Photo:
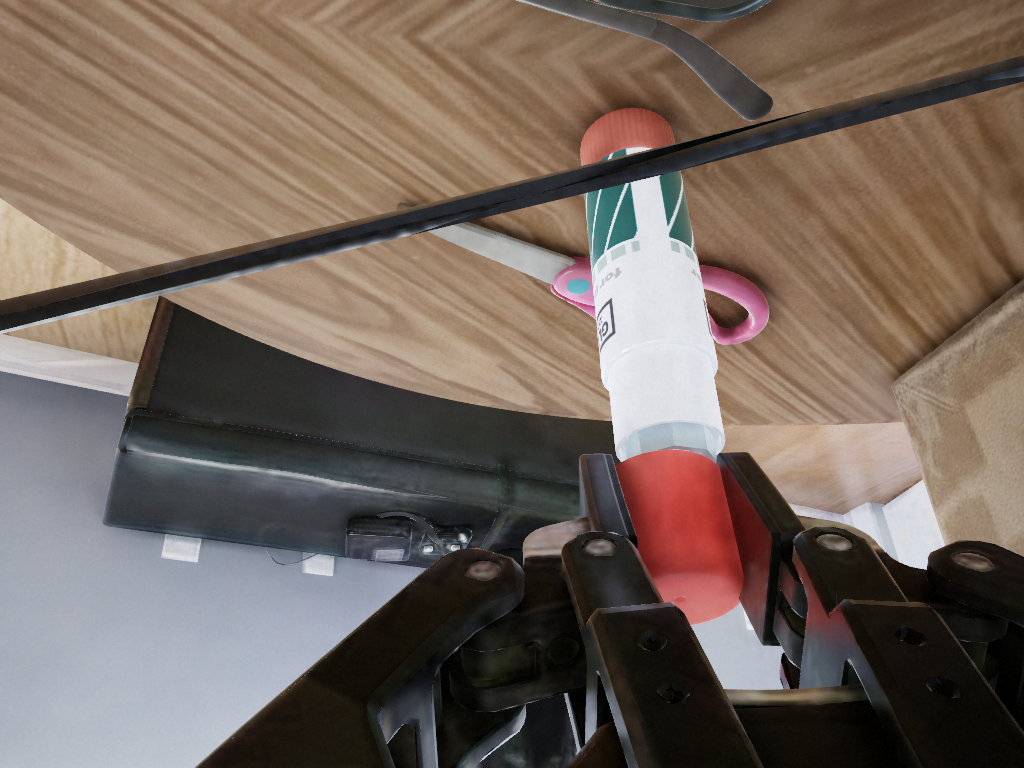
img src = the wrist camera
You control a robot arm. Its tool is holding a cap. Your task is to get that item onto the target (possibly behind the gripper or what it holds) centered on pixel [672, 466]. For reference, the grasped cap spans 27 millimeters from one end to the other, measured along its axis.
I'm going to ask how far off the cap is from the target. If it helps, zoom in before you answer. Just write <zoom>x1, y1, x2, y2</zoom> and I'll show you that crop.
<zoom>550, 380, 820, 650</zoom>
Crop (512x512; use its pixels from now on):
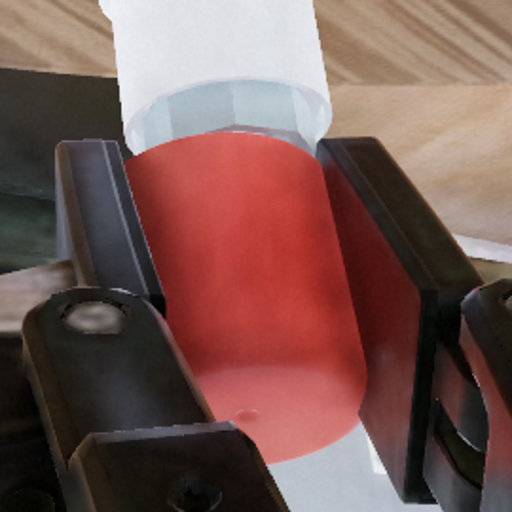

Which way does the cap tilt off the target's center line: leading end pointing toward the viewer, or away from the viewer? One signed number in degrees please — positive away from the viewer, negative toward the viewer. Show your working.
Leading end at x=210, y=201
20 mm back along its center line: x=237, y=360
If it were straight, that would be at x=233, y=373
The difference has a component of 10.1 px toward the viewer
At about 3.19 px/mm, that's 10.1 / 3.19 = 3.2 mm
Its rear end leans asin(3.2 / 20) = 9° that way, so its leading end points away from the viewer
Answer: 9

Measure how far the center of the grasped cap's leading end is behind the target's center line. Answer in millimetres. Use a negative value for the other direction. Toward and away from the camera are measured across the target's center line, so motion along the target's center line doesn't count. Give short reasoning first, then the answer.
Leading end at x=210, y=201, target at x=232, y=164
Gap along the axis ≈ 3.0 mm
Pushed straight on, it lands at x=207, y=177
Its miss has a component of 10.5 px away from the viewer
Scale that way ≈ 3.9 px/mm
Offset = 10.5 / 3.9 = 2.7 mm
Answer: 2.7

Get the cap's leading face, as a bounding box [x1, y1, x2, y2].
[93, 130, 328, 264]

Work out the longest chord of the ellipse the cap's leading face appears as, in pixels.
236 px

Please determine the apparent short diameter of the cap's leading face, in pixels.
132 px

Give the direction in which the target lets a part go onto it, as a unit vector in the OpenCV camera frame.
[-0.02, -0.84, 0.54]

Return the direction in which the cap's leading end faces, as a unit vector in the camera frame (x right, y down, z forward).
[-0.01, -0.74, 0.67]

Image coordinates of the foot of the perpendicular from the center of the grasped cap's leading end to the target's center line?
x=235, y=188

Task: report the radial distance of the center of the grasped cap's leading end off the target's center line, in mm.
4.0 mm
